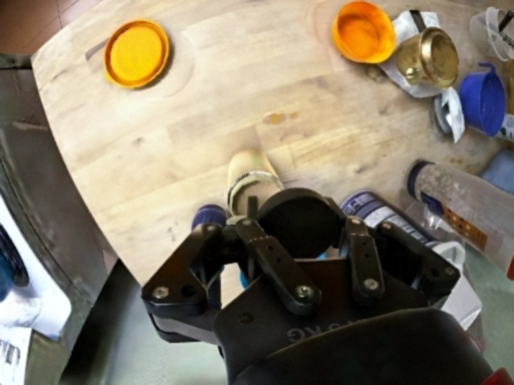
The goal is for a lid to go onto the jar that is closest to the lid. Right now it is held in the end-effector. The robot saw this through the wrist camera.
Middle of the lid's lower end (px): x=294, y=223
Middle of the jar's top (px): x=258, y=205
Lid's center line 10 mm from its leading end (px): x=297, y=231
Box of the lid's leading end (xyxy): [255, 187, 332, 253]
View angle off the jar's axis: 27°
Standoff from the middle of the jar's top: 31.5 mm
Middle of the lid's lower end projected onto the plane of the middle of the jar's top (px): x=284, y=202
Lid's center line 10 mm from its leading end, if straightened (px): x=298, y=231
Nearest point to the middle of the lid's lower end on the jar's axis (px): x=263, y=227
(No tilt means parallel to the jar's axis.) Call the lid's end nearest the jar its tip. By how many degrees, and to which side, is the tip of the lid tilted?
4° to the right
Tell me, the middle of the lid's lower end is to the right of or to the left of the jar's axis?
Right
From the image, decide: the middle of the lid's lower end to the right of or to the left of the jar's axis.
Right
